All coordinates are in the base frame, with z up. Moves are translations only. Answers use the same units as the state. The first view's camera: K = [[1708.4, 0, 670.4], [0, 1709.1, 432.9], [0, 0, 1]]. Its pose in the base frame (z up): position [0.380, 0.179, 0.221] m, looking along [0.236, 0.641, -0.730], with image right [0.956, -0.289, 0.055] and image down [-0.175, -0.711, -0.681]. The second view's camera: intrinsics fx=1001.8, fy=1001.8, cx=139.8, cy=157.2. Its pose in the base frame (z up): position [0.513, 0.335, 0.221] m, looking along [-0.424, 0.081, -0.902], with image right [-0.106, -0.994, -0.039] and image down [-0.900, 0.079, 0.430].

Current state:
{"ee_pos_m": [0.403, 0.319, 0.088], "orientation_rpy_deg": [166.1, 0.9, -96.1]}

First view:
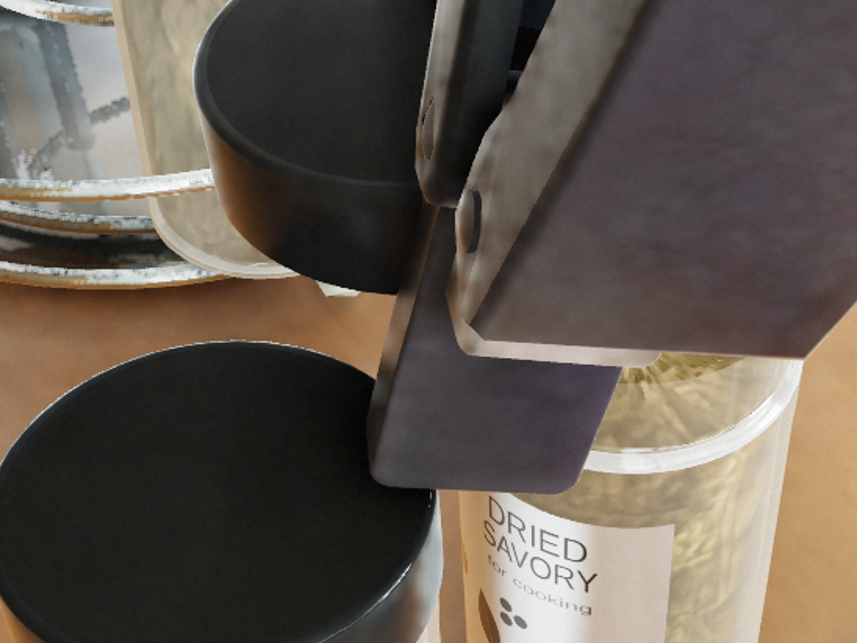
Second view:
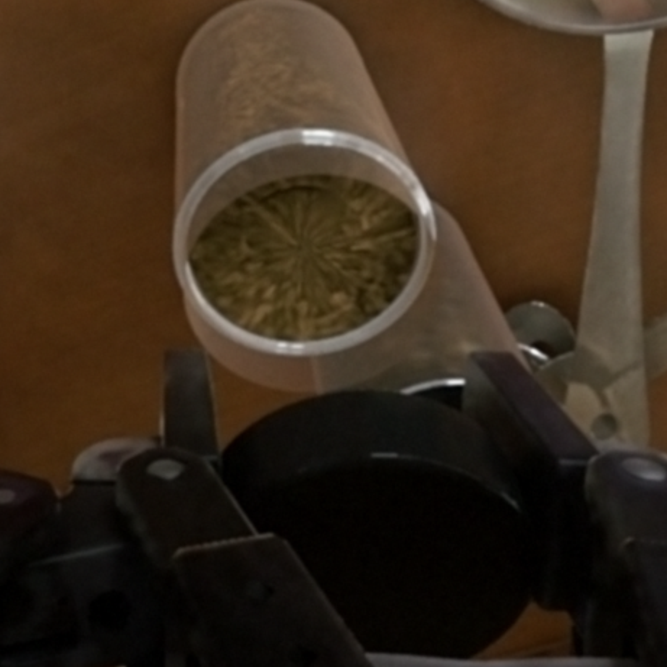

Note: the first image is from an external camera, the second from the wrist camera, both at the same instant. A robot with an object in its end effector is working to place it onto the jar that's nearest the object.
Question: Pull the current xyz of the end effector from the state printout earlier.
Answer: [0.403, 0.319, 0.088]
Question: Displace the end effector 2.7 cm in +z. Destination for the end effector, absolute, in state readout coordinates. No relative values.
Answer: [0.403, 0.319, 0.115]
